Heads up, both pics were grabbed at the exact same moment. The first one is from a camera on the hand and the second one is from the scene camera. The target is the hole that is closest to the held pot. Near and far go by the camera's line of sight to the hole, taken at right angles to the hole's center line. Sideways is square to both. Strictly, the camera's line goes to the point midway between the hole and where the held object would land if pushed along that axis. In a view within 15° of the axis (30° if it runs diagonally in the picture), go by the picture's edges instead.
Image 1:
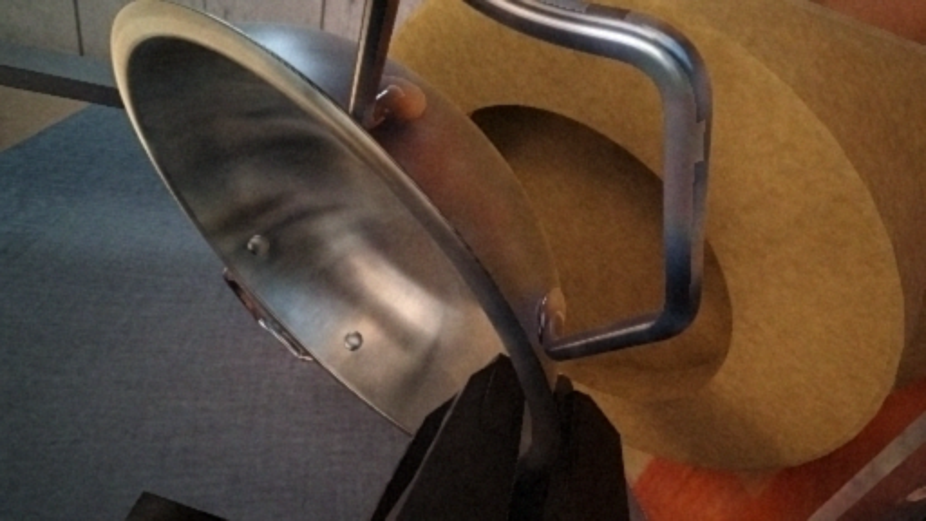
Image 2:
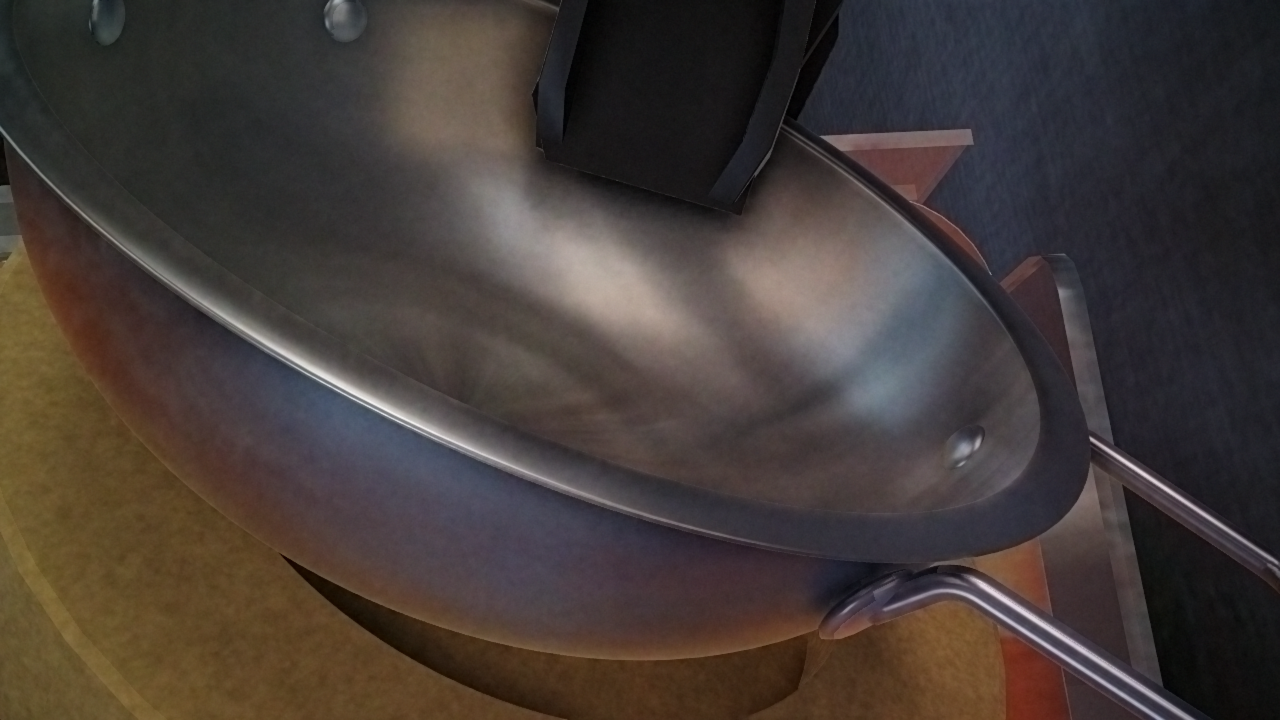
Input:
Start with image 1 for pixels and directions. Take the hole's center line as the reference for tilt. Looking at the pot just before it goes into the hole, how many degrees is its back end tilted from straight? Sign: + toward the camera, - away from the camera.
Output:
+2.2°
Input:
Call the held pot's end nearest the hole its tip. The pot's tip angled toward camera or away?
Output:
away
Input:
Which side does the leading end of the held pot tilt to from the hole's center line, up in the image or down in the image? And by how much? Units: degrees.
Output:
up, 4.8 degrees
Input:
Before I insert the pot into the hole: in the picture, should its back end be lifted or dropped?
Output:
Lifted
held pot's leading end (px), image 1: [424, 203]
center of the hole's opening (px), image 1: [548, 270]
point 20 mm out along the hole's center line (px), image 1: [494, 323]
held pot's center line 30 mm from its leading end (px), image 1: [318, 295]
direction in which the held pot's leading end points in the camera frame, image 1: [0.60, -0.62, 0.50]
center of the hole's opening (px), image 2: [548, 444]
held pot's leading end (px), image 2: [452, 431]
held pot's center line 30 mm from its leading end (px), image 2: [577, 158]
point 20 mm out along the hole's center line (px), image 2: [617, 315]
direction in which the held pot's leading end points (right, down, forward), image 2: [-0.42, 0.80, 0.43]
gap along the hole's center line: 16.5 mm
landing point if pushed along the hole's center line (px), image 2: [394, 549]
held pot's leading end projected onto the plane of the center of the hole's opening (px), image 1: [475, 166]
